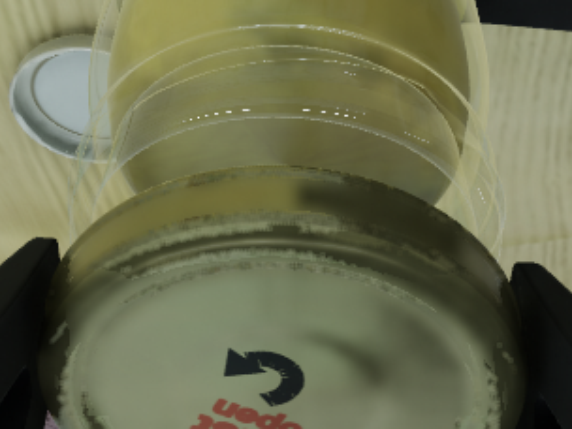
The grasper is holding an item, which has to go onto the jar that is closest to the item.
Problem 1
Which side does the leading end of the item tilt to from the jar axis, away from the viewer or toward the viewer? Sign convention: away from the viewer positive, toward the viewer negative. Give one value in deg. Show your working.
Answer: If it were straight, the item would be seen about 60° from end-on
It's seen about 53° from end-on
Its rear end leans 60 - 53 = 7° toward the viewer, so its leading end points away from the viewer
So: 7
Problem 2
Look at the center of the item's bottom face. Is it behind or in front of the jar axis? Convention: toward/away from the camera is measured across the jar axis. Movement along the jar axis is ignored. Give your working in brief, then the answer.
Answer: Leading end at (279, 338), jar at (282, 257)
Gap along the axis ≈ 4.3 mm
Pushed straight on, it lands at (280, 306)
Its miss has a component of 48.7 px away from the viewer
Scale that way ≈ 4.84 px/mm
Offset = 48.7 / 4.84 = 10.1 mm
So: behind
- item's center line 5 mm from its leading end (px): (279, 376)
